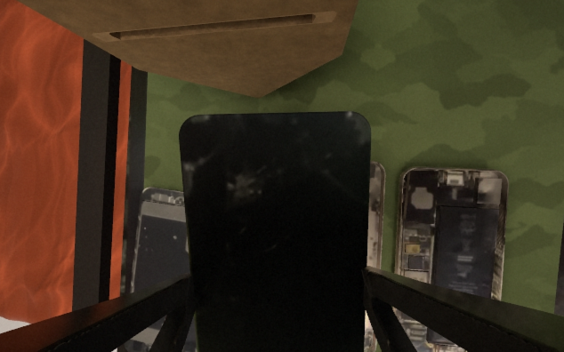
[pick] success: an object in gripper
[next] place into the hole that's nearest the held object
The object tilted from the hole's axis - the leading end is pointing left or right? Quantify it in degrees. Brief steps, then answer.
Leading end at [274, 112]
50 mm back along its center line: [277, 237]
If it were straight, that would be at [276, 242]
The difference has a component of 3.0 px right
At about 2.47 px/mm, that's 3.0 / 2.47 = 1.2 mm
Its rear end leans asin(1.2 / 50) = 1° that way, so its leading end points left
Answer: Left, 1°
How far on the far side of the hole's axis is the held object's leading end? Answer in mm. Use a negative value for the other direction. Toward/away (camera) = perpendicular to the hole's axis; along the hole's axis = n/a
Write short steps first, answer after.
Leading end at [274, 112], hole at [208, 27]
Gap along the axis ≈ 29.8 mm
Pushed straight in, it lands at [273, 33]
Its miss has a component of 1.1 px to the far side
Scale that way ≈ 1.57 px/mm
Offset = 1.1 / 1.57 = 0.7 mm
Answer: +0.7
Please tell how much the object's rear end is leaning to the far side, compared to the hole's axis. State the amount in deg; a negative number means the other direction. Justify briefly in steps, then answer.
If it were straight, the object would be seen about 77° from end-on
It's seen about 84° from end-on
Its rear end leans 84 - 77 = 7° to the far side, so its leading end points to the near side
Answer: +7
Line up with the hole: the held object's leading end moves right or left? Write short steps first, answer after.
Leading end at [274, 112], hole at [208, 27]
Gap along the axis ≈ 29.8 mm
Pushed straight in, it lands at [273, 33]
Its miss has a component of 64.7 px right
Scale that way ≈ 2.75 px/mm
Offset = 64.7 / 2.75 = 23.5 mm
Answer: Left
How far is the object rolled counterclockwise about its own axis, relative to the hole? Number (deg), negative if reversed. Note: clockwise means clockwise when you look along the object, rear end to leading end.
-7
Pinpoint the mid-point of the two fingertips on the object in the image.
[279, 282]
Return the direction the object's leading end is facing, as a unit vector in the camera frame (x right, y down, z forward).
[-0.02, -0.99, -0.15]
